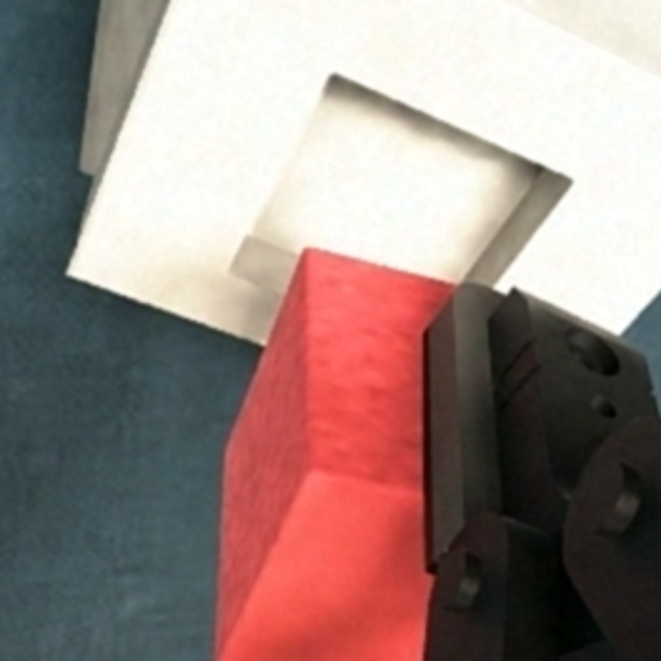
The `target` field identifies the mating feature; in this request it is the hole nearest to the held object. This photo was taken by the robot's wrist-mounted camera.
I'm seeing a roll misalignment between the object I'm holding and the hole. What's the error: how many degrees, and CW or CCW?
7° CCW

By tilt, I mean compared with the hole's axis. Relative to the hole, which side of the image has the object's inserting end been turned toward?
Left

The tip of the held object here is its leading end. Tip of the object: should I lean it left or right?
Right.

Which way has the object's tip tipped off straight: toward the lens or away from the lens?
Away from the lens, by 2°.
